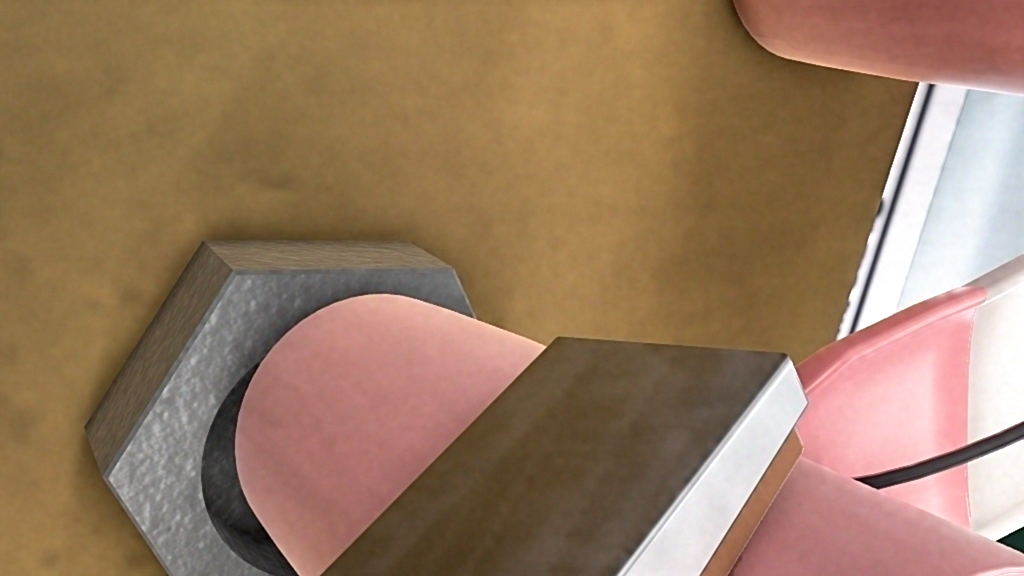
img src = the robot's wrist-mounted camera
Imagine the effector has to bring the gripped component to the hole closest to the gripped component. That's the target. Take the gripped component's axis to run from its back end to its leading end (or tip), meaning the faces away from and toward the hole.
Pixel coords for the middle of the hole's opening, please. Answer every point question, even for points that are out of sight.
[337, 457]
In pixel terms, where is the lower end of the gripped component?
[367, 426]
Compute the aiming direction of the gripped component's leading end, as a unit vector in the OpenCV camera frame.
[-0.51, -0.19, 0.84]
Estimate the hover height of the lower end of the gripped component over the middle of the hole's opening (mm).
10.4
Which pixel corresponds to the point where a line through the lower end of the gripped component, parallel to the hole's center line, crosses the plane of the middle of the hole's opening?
[341, 400]
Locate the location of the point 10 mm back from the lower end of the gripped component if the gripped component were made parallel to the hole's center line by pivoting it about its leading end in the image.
[395, 455]
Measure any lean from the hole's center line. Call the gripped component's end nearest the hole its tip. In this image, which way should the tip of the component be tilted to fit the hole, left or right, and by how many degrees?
Right, 4 degrees
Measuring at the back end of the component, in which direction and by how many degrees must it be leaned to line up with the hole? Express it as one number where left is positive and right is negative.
+4°
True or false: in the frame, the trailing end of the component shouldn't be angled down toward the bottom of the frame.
False
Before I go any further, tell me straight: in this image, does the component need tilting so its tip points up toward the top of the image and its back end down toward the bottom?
Yes
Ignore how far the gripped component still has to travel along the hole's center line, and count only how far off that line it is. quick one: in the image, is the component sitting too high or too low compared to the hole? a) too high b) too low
a
